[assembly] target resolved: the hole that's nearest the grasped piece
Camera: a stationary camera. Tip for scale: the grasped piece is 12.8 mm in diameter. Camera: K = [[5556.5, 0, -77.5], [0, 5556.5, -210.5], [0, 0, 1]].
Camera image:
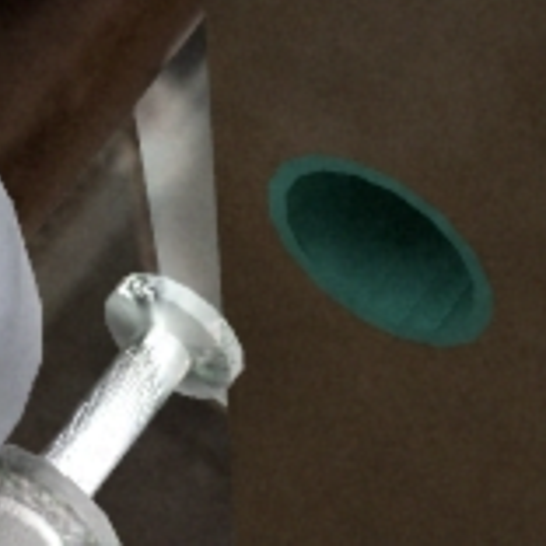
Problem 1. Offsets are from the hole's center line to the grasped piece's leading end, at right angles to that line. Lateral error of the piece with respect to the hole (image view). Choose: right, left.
Left
